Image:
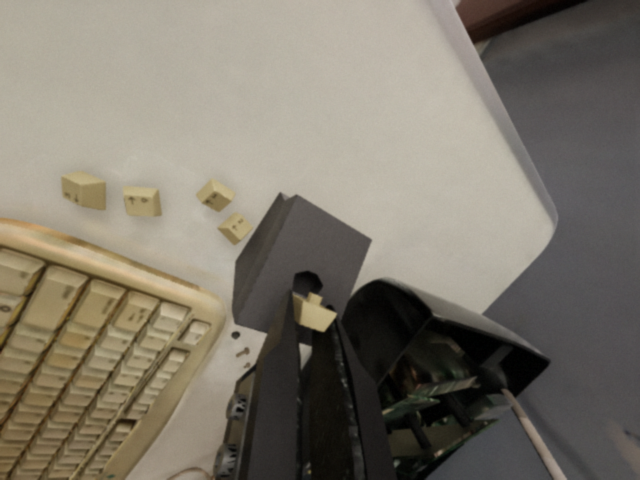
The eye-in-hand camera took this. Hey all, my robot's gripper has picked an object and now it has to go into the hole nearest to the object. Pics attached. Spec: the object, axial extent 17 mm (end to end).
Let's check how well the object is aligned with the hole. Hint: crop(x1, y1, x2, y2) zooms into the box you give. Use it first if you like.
crop(240, 240, 340, 340)
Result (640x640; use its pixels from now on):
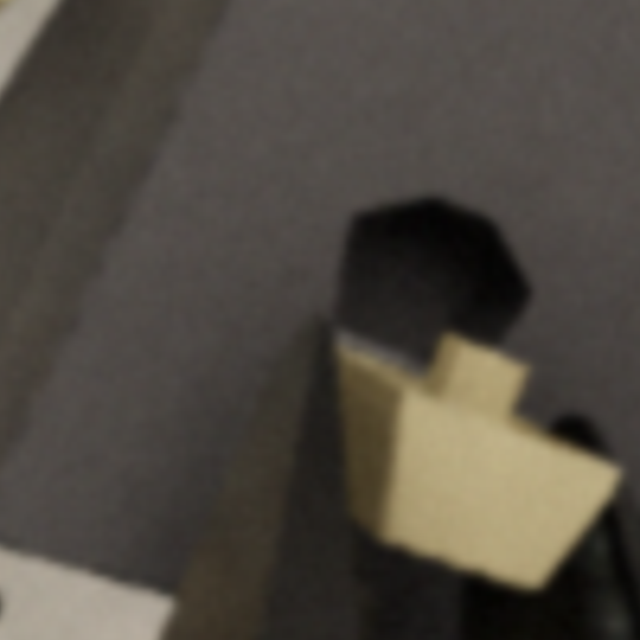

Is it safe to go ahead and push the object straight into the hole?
Not yet. Shift the object 7.8 mm to the right and 5.6 mm toward the top of the picture. Then slide it straight in.
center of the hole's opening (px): (432, 286)
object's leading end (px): (404, 407)
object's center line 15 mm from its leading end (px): (491, 466)
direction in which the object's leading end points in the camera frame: [-0.44, 0.01, 0.90]
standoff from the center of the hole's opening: 13.9 mm
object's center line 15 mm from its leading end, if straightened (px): (488, 471)
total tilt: 1°
